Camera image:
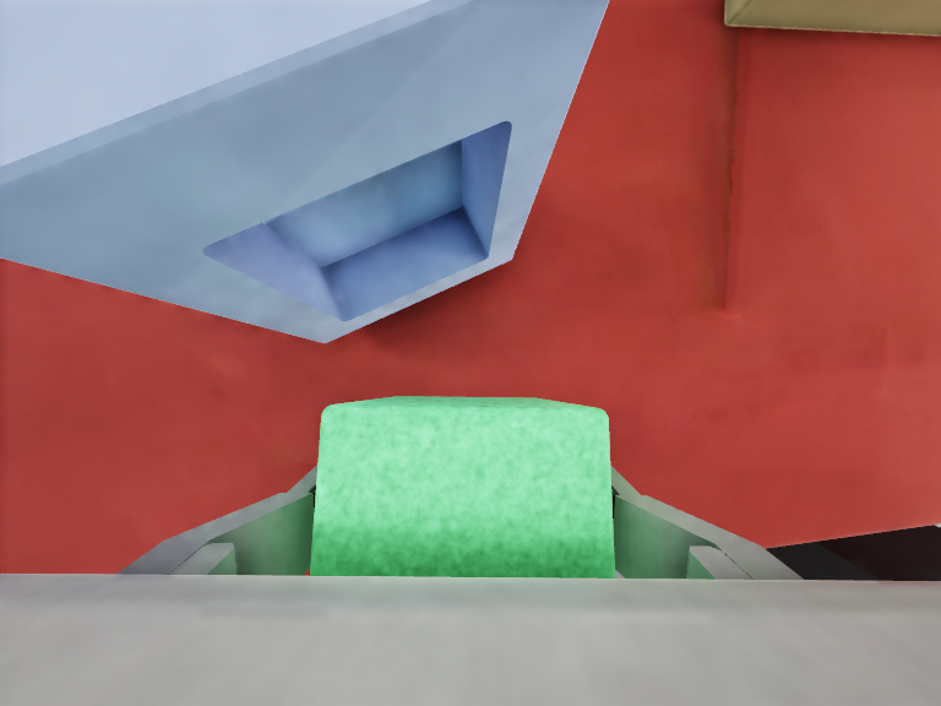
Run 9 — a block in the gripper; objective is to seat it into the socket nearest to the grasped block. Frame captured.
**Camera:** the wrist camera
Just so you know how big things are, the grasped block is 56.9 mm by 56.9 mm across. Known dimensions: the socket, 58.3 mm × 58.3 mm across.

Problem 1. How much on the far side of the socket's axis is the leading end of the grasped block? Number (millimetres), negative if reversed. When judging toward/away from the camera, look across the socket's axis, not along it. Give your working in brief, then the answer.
Leading end at (466, 400), socket at (399, 256)
Gap along the axis ≈ 43.2 mm
Pushed straight in, it lands at (406, 269)
Its miss has a component of 15.3 px to the far side
Scale that way ≈ 1.6 px/mm
Offset = 15.3 / 1.6 = 9.6 mm
So: 9.6

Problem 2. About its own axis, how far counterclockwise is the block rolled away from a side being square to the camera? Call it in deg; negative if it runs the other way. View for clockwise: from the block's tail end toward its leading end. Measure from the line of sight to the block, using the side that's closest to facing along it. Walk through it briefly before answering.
Across its leading end, its midline runs from (369, 398) to (563, 401)
Square to the camera, that would run from (369, 398) to (563, 401)
So it's rolled about 0°
So: 0

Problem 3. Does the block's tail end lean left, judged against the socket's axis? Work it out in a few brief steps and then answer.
Leading end at (466, 400)
30 mm back along its center line: (464, 508)
If it were straight, that would be at (511, 497)
The difference has a component of 47.1 px left
At about 3.59 px/mm, that's 47.1 / 3.59 = 13.1 mm
Its tail end leans asin(13.1 / 30) = 26° that way, so its leading end points right
So: yes

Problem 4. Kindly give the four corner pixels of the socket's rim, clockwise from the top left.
(195, 250), (513, 117), (488, 258), (344, 322)

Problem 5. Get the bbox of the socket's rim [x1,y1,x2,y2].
[195, 117, 513, 322]

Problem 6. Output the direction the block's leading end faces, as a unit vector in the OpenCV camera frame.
[0.01, -0.99, 0.12]
